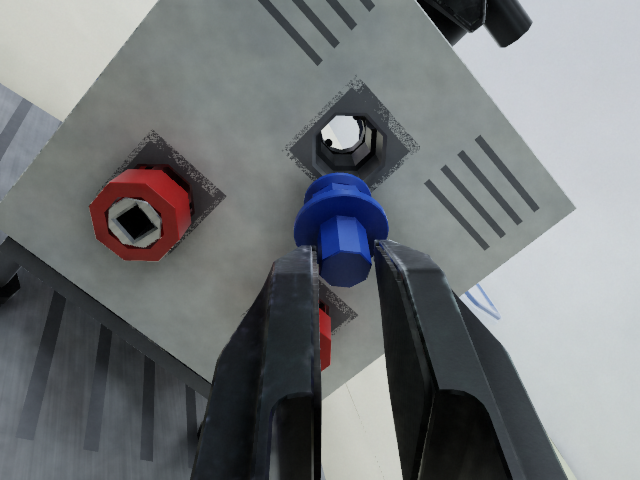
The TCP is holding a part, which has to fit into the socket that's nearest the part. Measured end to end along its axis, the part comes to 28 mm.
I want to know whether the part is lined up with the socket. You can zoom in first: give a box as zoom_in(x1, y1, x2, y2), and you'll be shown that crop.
zoom_in(140, 80, 410, 350)
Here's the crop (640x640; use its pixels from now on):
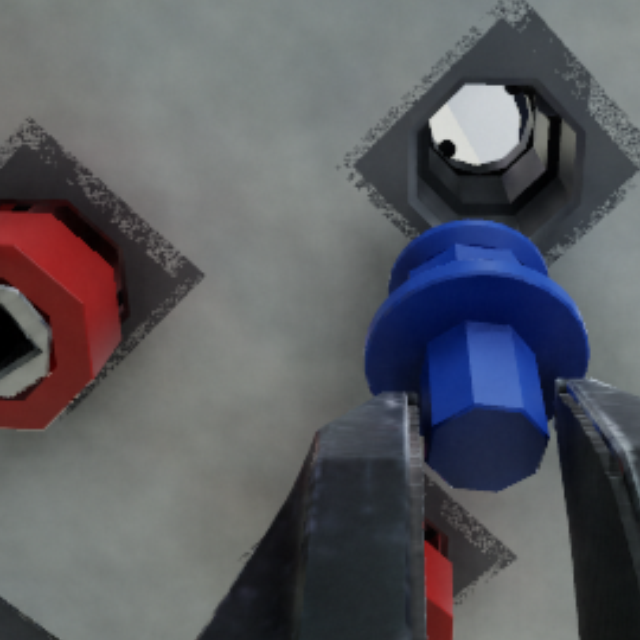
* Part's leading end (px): (467, 278)
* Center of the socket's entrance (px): (495, 166)
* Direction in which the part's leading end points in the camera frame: [-0.04, -0.65, 0.76]
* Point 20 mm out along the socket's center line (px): (509, 209)
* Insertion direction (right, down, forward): [-0.01, -0.40, 0.92]

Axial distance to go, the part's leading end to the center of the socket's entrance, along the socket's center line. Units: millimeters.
Hard to tell when looking along the axis: probably 2 to 15 mm. A look from the side would help.
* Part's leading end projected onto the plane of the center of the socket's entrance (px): (463, 252)

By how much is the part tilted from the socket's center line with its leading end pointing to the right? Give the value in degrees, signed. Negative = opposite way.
-1

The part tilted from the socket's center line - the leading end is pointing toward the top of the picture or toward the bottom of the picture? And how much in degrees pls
Up, 17 degrees

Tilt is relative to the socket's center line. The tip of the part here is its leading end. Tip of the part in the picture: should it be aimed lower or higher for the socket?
lower

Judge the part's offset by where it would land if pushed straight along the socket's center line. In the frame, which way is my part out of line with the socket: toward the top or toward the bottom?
bottom

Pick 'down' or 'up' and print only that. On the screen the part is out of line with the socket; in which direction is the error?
down

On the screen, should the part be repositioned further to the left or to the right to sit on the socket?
It should be repositioned further to the right.

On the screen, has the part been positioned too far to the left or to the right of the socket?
It has been positioned too far to the left.
